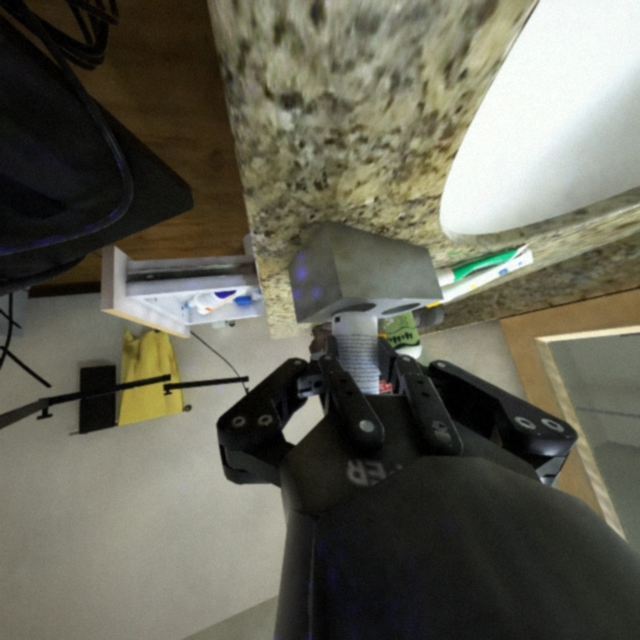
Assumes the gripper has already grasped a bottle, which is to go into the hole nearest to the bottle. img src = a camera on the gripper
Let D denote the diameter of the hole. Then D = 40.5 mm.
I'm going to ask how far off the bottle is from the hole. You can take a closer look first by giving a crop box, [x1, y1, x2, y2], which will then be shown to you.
[270, 270, 400, 400]
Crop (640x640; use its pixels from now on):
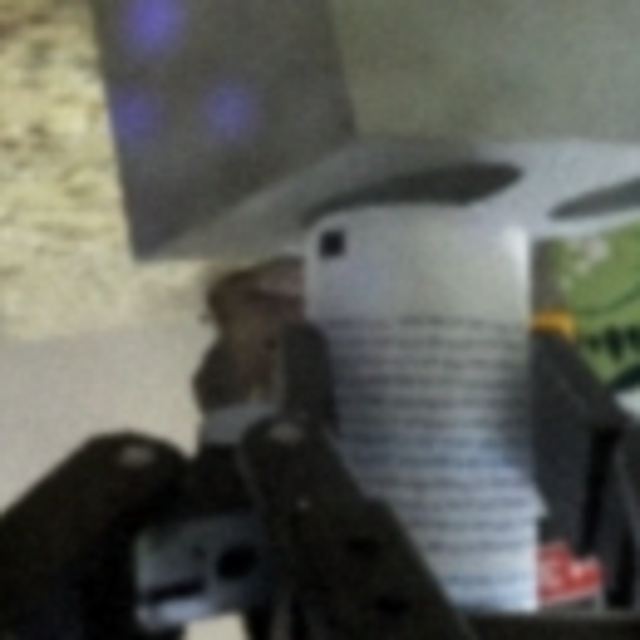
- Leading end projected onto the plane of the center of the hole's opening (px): [409, 197]
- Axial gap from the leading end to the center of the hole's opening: 4.6 mm
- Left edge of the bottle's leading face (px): [314, 224]
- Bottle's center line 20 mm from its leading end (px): [415, 337]
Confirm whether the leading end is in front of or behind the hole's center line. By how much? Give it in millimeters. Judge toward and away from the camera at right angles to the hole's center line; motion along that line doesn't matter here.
Hard to tell from this view: somewhere between 18.0 mm in front and 0.0 mm. A closer look or another angle would help.
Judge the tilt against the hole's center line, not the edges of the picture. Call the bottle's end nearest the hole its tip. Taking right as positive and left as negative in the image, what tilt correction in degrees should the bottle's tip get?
-12°
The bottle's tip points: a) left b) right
b
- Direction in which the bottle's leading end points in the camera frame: [0.02, -0.99, 0.17]
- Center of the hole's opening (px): [409, 200]
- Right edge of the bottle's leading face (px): [520, 220]
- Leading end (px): [415, 222]
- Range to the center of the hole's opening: 17.9 cm
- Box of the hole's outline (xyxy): [298, 163, 523, 231]
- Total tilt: 12°
